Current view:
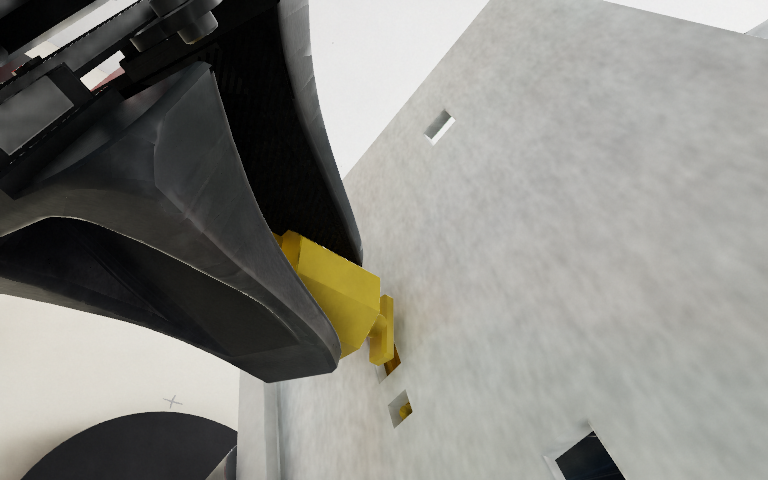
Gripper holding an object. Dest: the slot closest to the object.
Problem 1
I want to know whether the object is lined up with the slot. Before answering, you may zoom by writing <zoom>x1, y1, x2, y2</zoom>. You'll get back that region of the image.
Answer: <zoom>300, 220, 490, 410</zoom>
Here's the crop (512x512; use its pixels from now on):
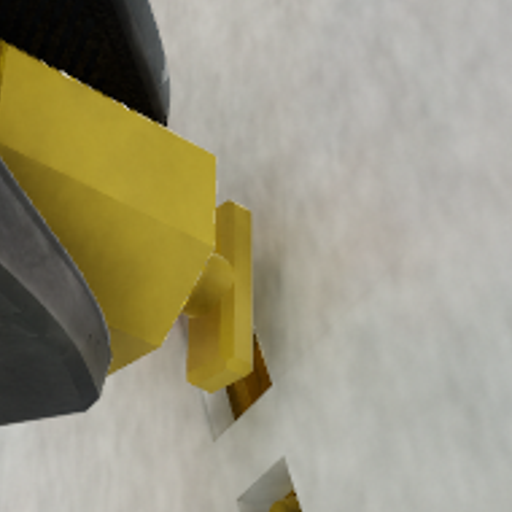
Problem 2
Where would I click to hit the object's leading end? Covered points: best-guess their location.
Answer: (236, 300)
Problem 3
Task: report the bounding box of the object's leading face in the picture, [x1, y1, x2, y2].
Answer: [212, 207, 259, 399]
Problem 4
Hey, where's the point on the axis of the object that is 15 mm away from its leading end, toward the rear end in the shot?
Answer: (124, 248)
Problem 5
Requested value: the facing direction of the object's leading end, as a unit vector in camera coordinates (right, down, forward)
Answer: [0.75, 0.44, 0.50]
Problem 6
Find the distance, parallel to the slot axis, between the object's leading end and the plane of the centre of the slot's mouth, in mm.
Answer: 3 mm
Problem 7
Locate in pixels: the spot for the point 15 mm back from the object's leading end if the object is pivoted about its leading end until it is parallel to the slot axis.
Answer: (126, 246)
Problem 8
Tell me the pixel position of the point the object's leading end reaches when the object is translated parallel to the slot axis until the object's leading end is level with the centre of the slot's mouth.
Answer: (256, 310)
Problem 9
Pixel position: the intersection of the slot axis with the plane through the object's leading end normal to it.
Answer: (197, 324)
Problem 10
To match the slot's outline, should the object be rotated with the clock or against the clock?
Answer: against
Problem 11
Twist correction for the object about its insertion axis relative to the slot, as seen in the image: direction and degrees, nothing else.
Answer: counterclockwise 20°
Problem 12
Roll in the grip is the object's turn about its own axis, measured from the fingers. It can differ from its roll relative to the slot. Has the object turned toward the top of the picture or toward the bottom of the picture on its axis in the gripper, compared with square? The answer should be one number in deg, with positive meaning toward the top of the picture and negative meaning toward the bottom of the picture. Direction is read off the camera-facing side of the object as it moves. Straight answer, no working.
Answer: 0
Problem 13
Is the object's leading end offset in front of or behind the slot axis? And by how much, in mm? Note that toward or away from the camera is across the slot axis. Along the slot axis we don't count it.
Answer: in front, 5 mm
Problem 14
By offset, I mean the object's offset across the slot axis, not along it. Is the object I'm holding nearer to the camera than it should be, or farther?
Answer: It's nearer than it should be.
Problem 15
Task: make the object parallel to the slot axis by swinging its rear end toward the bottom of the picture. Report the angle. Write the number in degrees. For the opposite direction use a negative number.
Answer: -1
